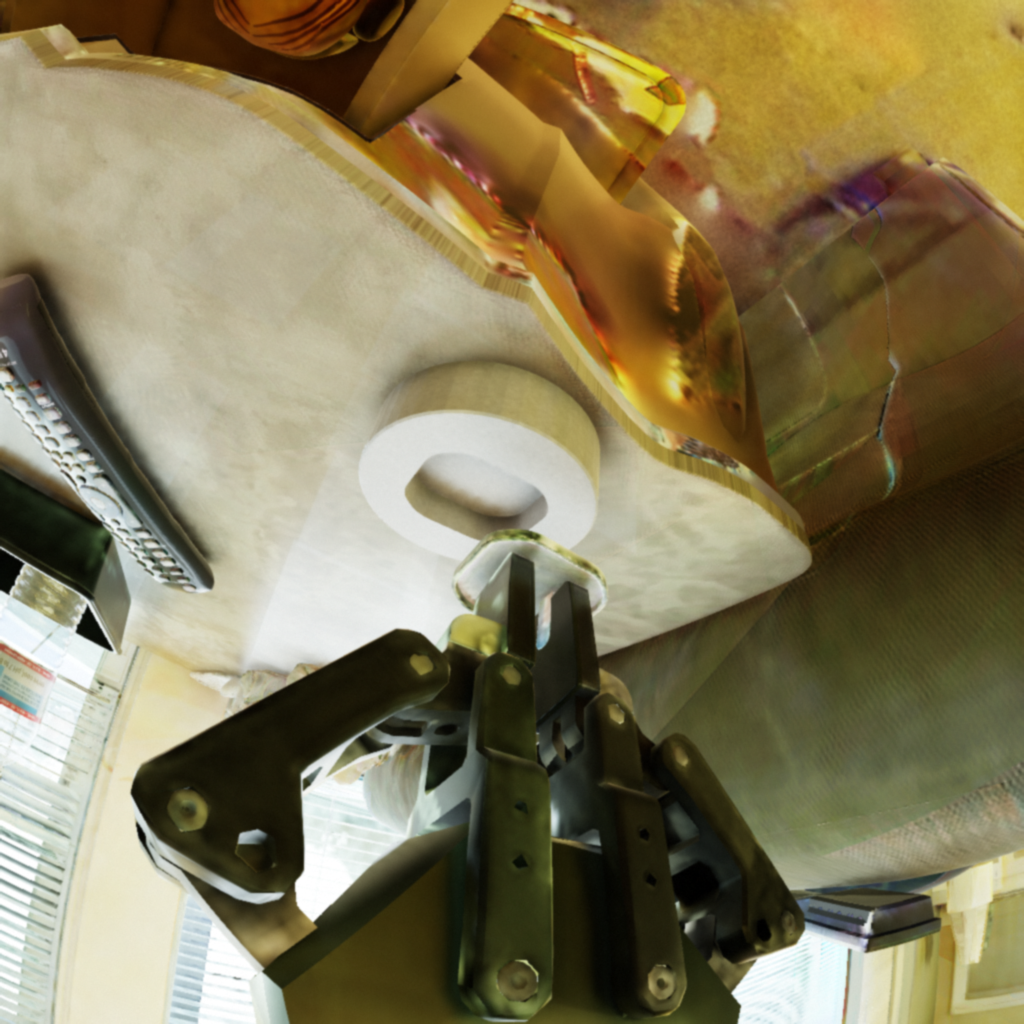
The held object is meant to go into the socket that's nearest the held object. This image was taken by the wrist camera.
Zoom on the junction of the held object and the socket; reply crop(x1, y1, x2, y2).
crop(280, 290, 730, 740)
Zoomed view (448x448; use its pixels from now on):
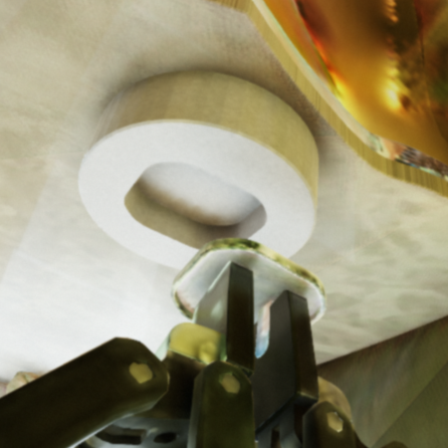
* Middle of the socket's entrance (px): (194, 211)
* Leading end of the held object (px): (249, 293)
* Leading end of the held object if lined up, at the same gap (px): (177, 288)
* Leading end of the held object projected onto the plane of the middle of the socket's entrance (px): (259, 213)
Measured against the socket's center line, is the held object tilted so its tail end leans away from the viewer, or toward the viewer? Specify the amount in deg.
Toward, 14°
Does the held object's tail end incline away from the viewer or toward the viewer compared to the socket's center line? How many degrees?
Toward, 14°
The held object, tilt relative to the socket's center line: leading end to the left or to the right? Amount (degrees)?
0°
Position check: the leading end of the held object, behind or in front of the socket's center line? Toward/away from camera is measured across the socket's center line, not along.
In front
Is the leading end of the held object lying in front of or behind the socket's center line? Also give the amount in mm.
In front, 4.4 mm
